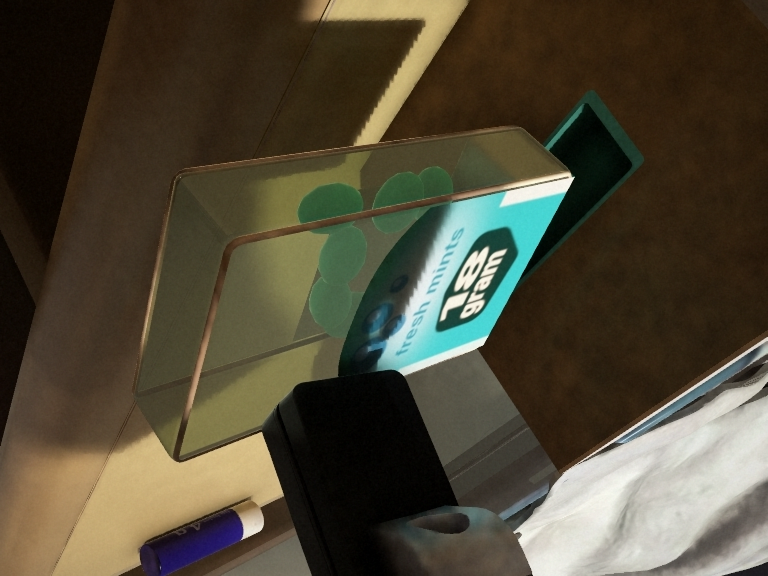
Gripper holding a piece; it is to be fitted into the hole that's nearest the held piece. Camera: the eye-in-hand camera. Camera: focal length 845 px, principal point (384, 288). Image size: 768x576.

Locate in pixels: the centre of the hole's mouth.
(540, 207)

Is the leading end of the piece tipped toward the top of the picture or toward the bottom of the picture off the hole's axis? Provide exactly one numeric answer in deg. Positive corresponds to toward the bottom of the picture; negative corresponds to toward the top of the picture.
+0.6

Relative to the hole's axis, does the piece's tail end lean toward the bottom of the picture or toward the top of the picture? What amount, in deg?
0.6° up

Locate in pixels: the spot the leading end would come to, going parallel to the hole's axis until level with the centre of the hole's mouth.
(547, 227)

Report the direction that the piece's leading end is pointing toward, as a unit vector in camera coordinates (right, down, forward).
[0.74, -0.22, 0.64]

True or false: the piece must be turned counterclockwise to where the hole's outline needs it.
False

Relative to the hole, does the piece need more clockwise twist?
Yes.

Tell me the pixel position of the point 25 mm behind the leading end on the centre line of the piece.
(403, 269)

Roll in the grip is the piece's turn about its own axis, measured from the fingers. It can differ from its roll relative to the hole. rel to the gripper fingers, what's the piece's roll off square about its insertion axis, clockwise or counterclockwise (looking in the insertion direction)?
counterclockwise

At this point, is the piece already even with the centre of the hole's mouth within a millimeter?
No

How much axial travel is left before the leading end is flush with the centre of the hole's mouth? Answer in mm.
14 mm

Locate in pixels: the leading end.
(500, 241)

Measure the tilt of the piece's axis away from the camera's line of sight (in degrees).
42.0

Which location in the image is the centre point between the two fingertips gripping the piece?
(327, 389)

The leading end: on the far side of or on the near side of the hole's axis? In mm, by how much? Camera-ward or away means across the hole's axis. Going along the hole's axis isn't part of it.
0 mm

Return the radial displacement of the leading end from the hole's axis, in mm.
4
